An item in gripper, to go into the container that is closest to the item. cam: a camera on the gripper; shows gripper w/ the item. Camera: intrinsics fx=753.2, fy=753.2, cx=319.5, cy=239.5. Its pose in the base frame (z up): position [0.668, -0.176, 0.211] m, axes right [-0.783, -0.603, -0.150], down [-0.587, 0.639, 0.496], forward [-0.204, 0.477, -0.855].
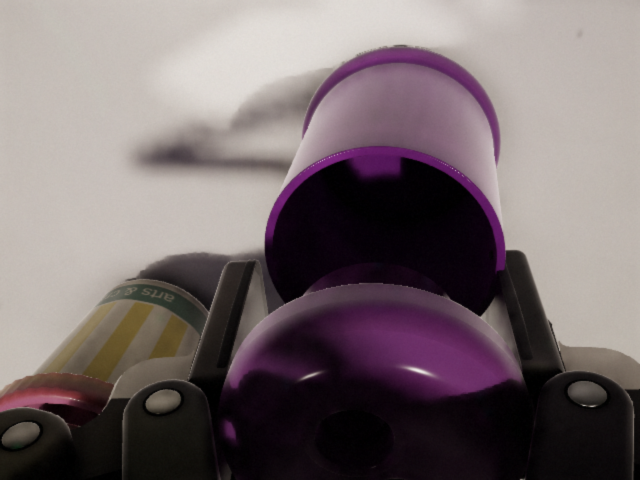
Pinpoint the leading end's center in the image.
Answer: [375, 332]
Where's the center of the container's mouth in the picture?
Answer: [382, 258]
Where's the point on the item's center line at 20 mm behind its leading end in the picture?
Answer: [373, 415]
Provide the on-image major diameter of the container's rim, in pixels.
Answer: 223
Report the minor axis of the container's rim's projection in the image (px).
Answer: 188
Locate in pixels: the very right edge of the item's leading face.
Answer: [458, 342]
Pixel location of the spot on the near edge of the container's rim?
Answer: [397, 156]
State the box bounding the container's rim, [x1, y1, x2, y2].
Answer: [273, 157, 494, 346]
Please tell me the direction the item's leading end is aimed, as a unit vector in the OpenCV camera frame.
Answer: [0.08, -0.52, 0.85]
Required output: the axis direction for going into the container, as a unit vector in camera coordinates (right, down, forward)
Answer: [0.15, -0.50, 0.85]
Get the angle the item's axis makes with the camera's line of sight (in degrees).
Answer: 38
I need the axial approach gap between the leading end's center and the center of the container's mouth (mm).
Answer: 9
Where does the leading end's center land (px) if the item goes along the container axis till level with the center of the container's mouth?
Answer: [379, 304]
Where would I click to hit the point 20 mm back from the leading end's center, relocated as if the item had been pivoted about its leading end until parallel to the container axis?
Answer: [363, 412]
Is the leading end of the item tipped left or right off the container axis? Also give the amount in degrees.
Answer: 4° left
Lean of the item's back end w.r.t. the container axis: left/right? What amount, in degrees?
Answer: 4° right
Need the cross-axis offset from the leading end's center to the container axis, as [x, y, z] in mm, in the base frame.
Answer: [6.0, -7.8, 0.0]
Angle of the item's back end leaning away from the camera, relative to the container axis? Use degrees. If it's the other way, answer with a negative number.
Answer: 1
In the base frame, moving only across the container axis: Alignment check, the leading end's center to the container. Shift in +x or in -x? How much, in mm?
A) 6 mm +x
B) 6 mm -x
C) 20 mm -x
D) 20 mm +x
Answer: A
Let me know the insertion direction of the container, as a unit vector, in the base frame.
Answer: [0.00, 0.00, -1.00]
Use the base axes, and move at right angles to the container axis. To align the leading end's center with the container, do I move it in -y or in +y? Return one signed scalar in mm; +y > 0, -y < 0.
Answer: -8
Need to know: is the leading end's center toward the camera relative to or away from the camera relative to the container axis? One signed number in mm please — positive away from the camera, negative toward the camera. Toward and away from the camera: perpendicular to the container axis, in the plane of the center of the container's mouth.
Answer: 10
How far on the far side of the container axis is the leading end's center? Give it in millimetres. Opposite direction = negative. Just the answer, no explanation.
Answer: 10
